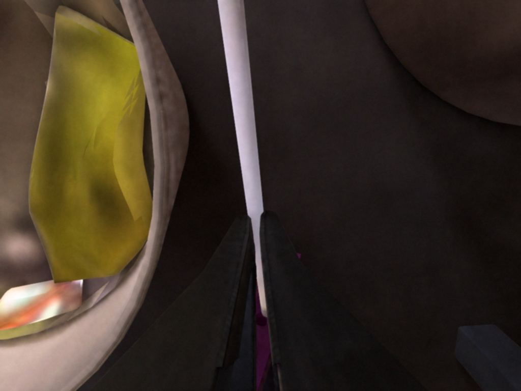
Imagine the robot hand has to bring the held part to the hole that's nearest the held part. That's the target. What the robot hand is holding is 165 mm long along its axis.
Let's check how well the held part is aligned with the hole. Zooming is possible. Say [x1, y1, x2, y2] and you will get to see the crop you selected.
[220, 290, 320, 390]
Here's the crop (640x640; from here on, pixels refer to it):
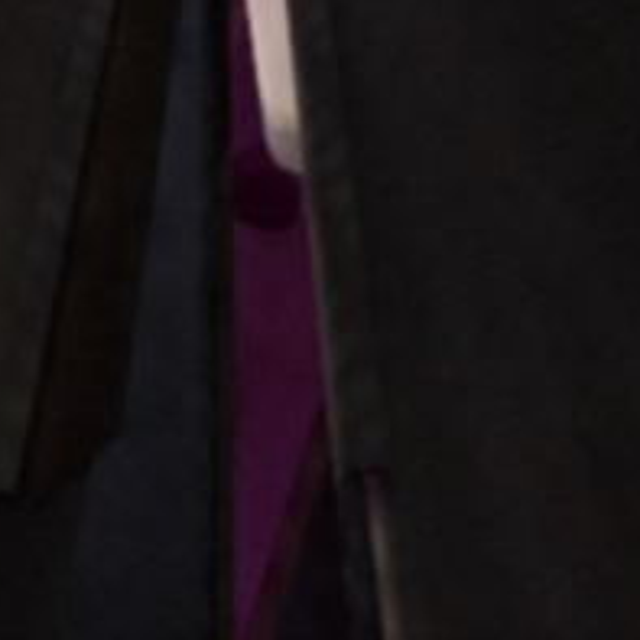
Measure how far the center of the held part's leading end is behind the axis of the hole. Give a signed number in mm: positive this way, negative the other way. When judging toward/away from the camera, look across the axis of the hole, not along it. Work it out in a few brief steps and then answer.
Leading end at (303, 142), hole at (269, 185)
Gap along the axis ≈ 4.3 mm
Pushed straight in, it lands at (303, 162)
Its miss has a component of 23.1 px away from the viewer
Scale that way ≈ 12.25 px/mm
Offset = 23.1 / 12.25 = 1.9 mm
Answer: 1.9
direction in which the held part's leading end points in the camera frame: [0.06, 0.69, 0.72]
